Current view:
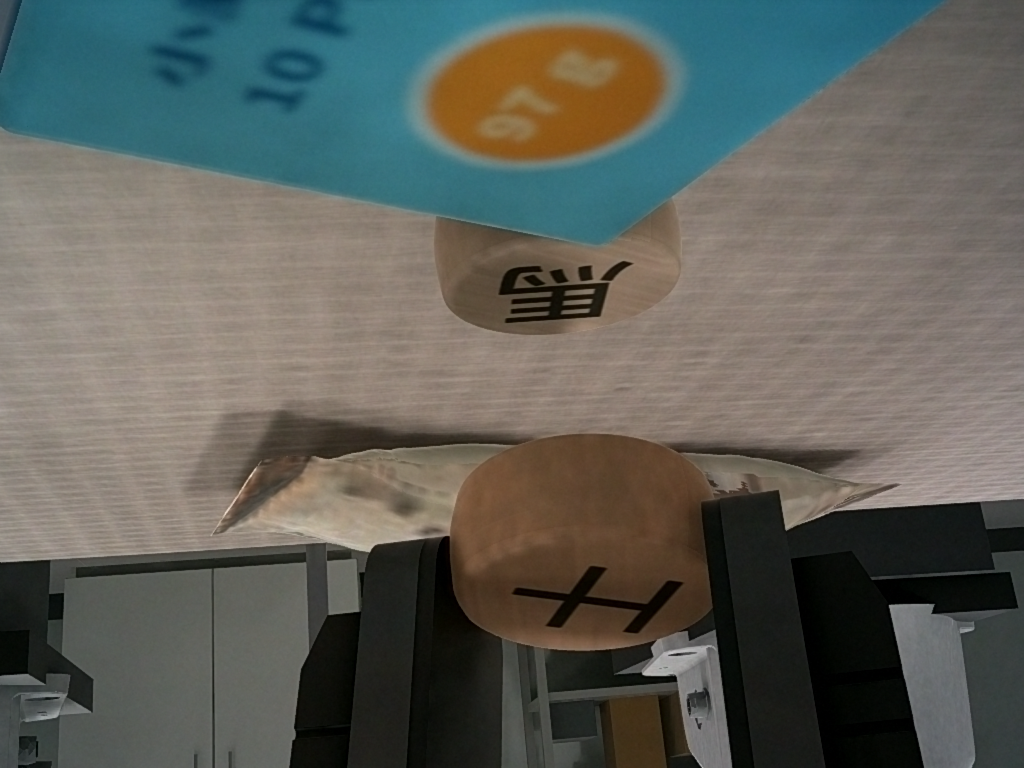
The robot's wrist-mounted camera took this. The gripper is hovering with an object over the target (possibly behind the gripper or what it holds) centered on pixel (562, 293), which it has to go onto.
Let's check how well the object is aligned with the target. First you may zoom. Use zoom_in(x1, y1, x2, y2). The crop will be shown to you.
zoom_in(260, 208, 820, 768)
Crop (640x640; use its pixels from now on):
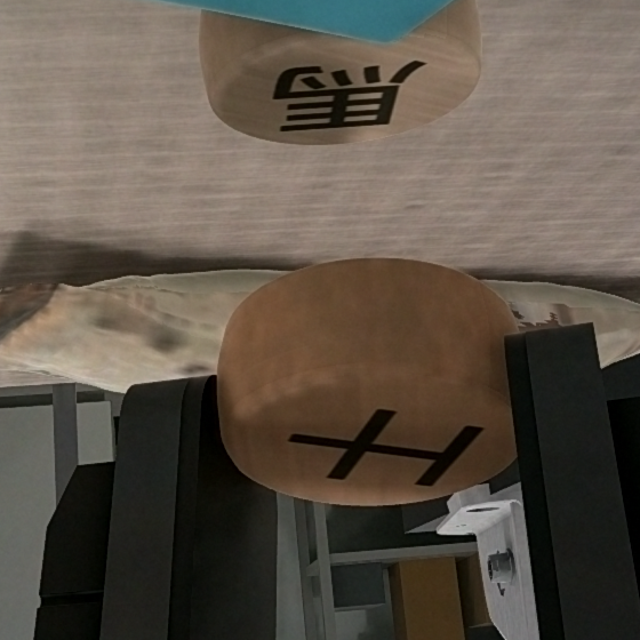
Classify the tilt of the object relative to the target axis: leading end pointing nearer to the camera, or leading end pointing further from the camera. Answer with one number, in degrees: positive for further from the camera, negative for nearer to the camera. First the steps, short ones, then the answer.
If it were straight, the object would be seen about 77° from end-on
It's seen about 60° from end-on
Its back end leans 77 - 60 = 17° nearer to the camera, so its leading end points further from the camera
So: 17
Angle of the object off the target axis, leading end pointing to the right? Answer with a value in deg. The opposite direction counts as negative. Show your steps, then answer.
Leading end at (369, 332)
10 mm back along its center line: (374, 442)
If it were straight, that would be at (383, 452)
The difference has a component of 7.3 px to the left
At about 12.5 px/mm, that's 7.3 / 12.5 = 0.6 mm
Its back end leans asin(0.6 / 10) = 3° that way, so its leading end points to the right
So: 3
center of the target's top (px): (345, 97)
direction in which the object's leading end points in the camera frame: [0.00, -0.81, 0.59]
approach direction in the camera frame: [-0.09, -0.94, 0.33]
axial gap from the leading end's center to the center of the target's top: 21.5 mm
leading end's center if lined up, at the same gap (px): (371, 332)
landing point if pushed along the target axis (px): (343, 96)
